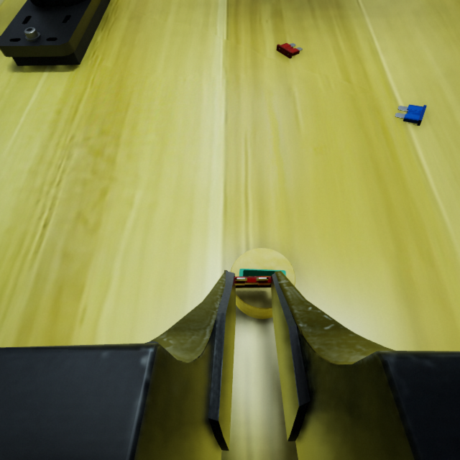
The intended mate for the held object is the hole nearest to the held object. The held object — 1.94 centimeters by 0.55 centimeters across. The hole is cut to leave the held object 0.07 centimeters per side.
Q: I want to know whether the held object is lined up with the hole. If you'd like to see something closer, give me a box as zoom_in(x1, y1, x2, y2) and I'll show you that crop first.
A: zoom_in(180, 230, 290, 340)
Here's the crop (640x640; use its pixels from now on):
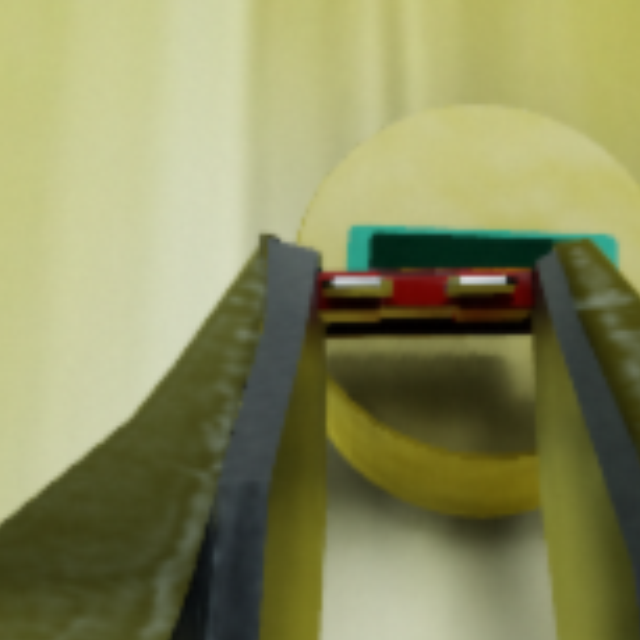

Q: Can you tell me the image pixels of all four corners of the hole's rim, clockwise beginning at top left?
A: (369, 231), (595, 240), (597, 311), (366, 301)

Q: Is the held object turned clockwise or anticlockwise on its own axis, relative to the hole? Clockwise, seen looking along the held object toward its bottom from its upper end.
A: anticlockwise

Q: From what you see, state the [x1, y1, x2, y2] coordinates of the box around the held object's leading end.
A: [300, 269, 533, 339]

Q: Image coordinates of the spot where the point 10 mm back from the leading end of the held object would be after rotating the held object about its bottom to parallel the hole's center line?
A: (417, 257)

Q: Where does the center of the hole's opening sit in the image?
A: (481, 270)

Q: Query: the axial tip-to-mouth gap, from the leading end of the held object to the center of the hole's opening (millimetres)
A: 11.7

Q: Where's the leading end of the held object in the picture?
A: (416, 304)

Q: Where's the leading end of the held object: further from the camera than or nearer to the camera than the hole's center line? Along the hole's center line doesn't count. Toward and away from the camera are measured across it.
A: nearer

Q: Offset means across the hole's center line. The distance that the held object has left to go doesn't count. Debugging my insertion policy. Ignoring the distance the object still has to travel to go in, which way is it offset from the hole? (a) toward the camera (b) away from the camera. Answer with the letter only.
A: a

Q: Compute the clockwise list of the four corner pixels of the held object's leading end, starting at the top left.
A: (300, 273), (531, 269), (533, 336), (301, 339)

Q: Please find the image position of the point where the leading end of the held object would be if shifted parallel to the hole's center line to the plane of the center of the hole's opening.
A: (415, 353)

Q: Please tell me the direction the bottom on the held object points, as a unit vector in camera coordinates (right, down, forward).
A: [0.05, 0.25, 0.97]

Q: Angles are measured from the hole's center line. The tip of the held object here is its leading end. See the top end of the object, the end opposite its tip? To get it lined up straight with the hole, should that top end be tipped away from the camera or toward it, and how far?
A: Away from the camera, 16 degrees.

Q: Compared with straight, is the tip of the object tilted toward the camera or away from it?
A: The tip is tilted 16° away from the camera.

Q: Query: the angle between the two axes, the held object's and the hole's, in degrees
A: 16
